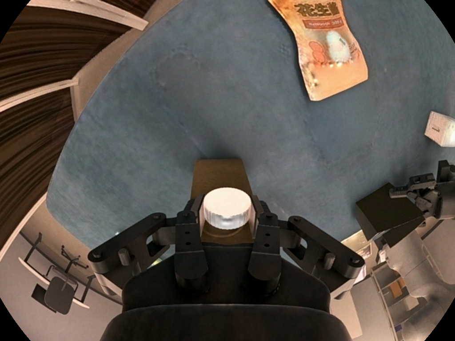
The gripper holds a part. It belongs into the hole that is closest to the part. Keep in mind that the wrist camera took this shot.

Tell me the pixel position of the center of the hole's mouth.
(221, 218)
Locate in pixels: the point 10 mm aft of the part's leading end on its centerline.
(227, 203)
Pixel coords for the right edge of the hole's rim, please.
(243, 218)
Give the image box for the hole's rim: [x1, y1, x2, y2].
[199, 203, 243, 235]
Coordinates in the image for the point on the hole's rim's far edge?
(221, 203)
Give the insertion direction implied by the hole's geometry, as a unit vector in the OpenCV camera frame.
[-0.02, 0.84, 0.54]
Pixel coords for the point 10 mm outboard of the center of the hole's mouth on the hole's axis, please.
(221, 210)
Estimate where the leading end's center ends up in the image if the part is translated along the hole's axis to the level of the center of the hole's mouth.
(226, 222)
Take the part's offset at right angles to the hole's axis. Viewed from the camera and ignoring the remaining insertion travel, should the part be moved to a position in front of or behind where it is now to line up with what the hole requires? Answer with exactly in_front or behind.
behind
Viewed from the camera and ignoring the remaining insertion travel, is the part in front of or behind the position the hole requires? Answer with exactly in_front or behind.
in_front
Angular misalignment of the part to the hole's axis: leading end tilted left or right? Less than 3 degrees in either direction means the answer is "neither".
neither
